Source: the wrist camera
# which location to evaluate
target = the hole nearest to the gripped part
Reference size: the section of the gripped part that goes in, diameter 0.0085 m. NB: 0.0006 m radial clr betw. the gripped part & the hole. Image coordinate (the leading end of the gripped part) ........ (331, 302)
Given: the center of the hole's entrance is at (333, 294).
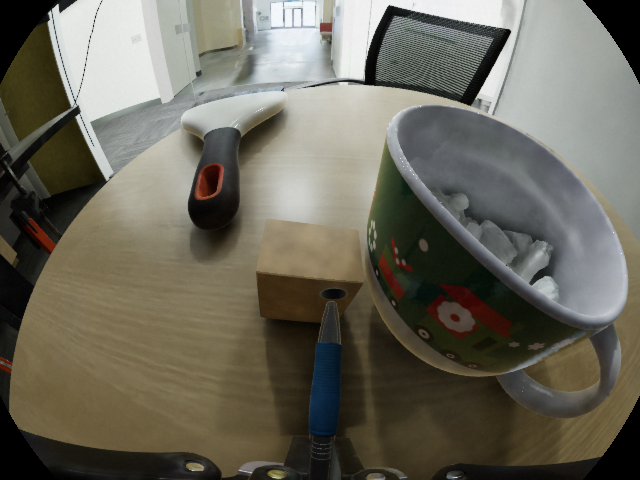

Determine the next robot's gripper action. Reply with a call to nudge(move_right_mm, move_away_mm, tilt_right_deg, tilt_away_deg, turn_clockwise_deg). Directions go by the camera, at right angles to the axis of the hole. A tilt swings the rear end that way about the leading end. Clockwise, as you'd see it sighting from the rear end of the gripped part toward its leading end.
nudge(0.8, -3.9, 5, -11, 0)
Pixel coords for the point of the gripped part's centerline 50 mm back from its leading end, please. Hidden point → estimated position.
(322, 424)
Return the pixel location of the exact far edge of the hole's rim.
(333, 299)
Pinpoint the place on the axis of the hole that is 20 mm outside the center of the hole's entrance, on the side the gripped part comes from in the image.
(334, 343)
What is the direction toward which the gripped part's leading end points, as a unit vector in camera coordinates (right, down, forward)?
[0.08, -0.88, 0.47]
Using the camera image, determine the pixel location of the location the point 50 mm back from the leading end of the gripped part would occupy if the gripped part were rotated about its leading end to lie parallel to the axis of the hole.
(332, 429)
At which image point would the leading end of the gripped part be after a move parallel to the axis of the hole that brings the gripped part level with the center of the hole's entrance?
(331, 298)
